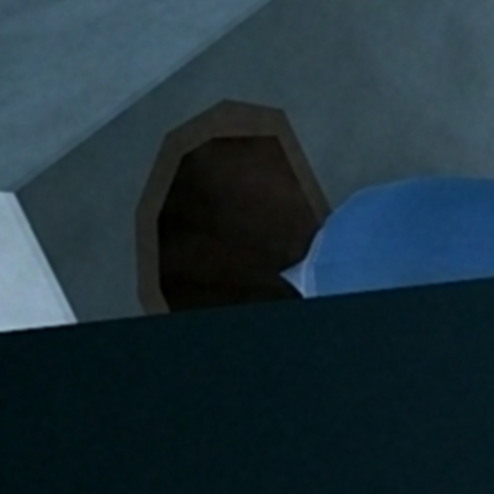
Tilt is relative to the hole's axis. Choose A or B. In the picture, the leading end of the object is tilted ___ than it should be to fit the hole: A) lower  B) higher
B
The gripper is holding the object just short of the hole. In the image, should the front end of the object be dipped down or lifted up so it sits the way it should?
down
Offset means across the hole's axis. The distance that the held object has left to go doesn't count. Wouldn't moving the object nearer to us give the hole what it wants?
No
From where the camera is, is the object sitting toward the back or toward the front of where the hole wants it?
front
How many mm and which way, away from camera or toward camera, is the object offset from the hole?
4.1 mm toward the camera.
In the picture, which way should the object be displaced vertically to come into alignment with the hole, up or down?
Up
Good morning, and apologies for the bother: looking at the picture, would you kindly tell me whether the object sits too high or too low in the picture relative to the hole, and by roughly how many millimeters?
Too low, by 1.6 mm
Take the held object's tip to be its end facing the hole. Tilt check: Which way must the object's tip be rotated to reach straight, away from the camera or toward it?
The tip must be rotated 4.2° away from the camera.
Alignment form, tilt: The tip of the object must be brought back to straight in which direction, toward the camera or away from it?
The tip must be brought back 4.2° away from the camera.
